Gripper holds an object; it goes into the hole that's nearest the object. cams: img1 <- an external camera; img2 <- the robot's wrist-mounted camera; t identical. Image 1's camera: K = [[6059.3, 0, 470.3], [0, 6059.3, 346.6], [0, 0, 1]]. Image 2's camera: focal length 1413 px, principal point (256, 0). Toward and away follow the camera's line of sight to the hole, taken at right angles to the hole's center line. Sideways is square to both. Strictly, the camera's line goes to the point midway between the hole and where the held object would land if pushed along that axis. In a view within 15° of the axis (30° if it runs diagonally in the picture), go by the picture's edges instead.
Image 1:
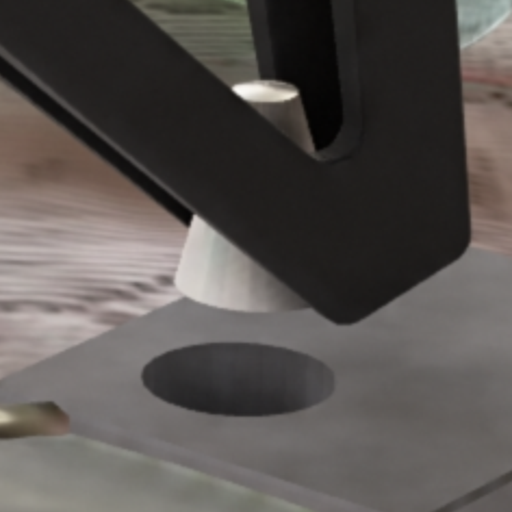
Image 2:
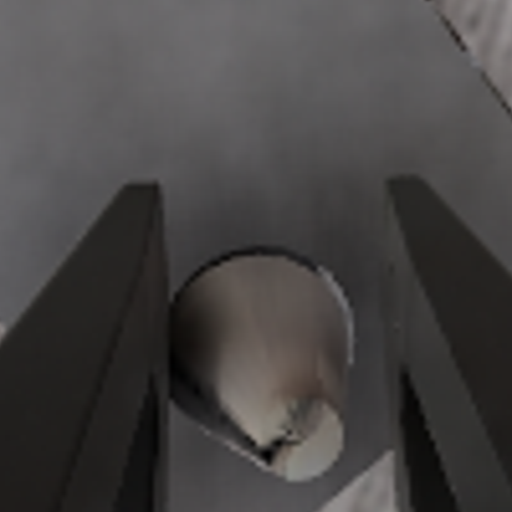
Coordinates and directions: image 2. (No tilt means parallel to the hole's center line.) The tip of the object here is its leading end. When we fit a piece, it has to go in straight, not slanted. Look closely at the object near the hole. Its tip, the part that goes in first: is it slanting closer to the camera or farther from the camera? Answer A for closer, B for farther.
A
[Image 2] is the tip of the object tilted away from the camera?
no
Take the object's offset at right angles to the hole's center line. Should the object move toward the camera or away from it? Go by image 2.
away
